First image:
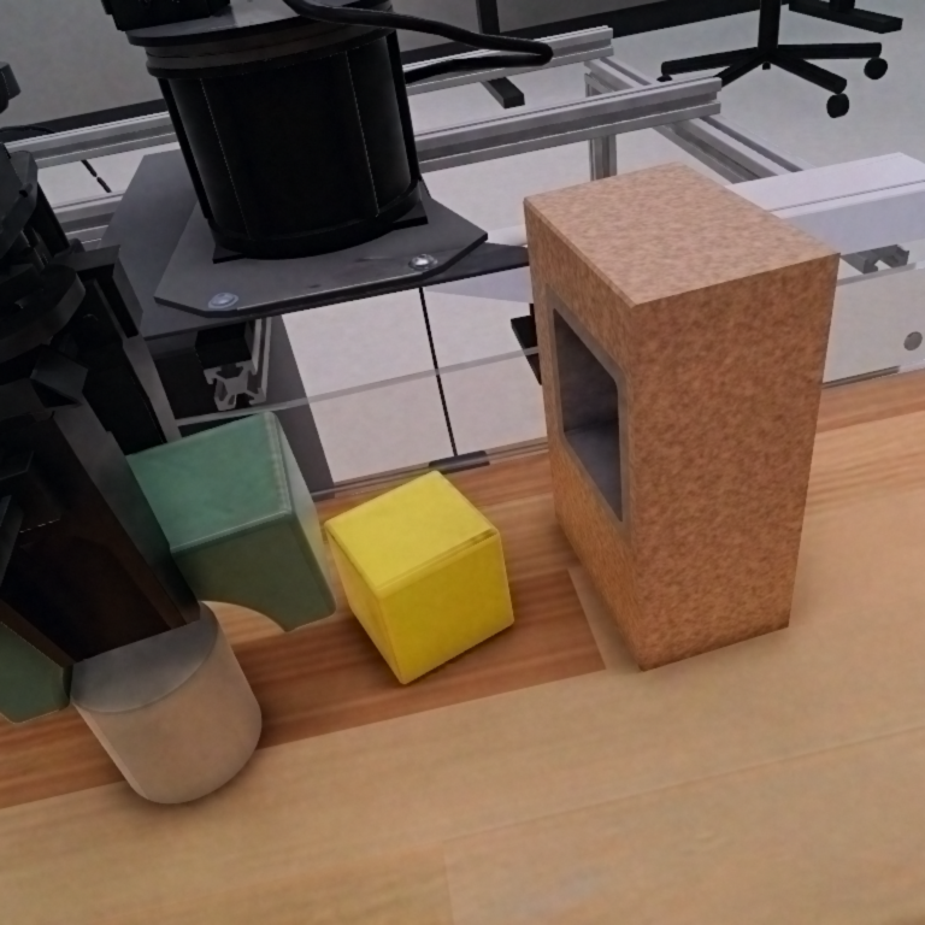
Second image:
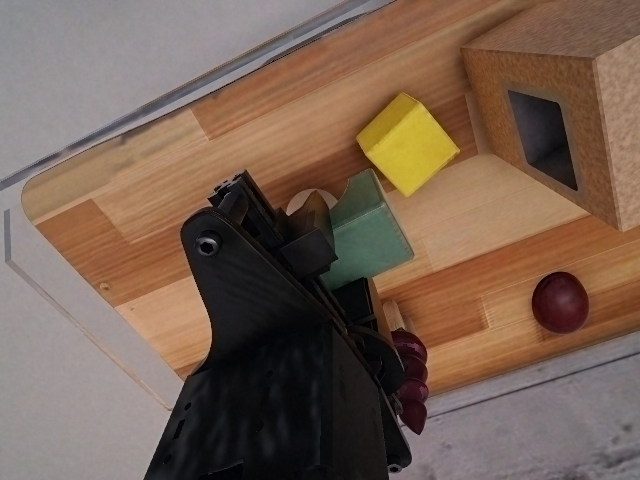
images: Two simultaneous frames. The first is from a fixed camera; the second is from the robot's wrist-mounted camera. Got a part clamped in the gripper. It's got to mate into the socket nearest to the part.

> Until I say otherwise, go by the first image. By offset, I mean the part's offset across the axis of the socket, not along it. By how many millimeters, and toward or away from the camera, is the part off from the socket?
0.9 mm away from the camera.
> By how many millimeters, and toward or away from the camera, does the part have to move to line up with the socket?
0.9 mm toward the camera.
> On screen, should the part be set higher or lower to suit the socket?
higher
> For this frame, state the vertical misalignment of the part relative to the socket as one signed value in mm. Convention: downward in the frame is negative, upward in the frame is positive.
-3.9 mm
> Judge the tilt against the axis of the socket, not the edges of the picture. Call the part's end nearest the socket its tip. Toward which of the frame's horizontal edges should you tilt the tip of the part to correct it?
Toward the bottom edge
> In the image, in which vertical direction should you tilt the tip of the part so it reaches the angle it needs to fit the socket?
Down
